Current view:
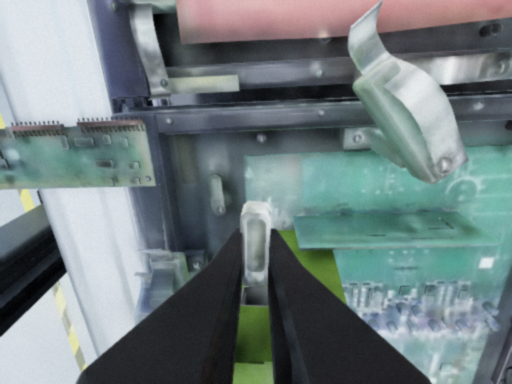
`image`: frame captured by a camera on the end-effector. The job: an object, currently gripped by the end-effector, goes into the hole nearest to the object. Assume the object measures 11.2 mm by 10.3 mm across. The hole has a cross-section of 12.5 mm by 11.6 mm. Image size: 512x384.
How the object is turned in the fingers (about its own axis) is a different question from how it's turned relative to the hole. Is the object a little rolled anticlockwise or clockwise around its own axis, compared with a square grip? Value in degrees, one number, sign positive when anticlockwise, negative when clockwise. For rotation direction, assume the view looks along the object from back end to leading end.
-5
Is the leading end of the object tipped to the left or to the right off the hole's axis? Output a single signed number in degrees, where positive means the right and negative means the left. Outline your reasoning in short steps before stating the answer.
Leading end at (255, 278)
30 mm back along its center line: (256, 219)
If it were straight, that would be at (251, 216)
The difference has a component of 4.8 px to the right
At about 2.56 px/mm, that's 4.8 / 2.56 = 1.9 mm
Its back end leans asin(1.9 / 30) = 4° that way, so its leading end points to the left
Final answer: -4
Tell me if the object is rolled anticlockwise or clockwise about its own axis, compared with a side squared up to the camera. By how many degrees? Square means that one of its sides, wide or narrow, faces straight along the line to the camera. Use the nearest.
5 degrees clockwise
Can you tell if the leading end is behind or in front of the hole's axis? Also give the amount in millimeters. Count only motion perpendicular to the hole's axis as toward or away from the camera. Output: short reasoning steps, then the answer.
Leading end at (255, 278), hole at (255, 295)
Gap along the axis ≈ 12.1 mm
Pushed straight in, it lands at (256, 300)
Its miss has a component of 4.2 px toward the viewer
Scale that way ≈ 1.57 px/mm
Offset = 4.2 / 1.57 = 2.7 mm
Final answer: 2.7 mm in front
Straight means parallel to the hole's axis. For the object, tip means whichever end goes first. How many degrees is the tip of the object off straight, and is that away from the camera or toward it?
6°, away from the camera
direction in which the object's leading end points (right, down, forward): [-0.02, 0.89, 0.46]
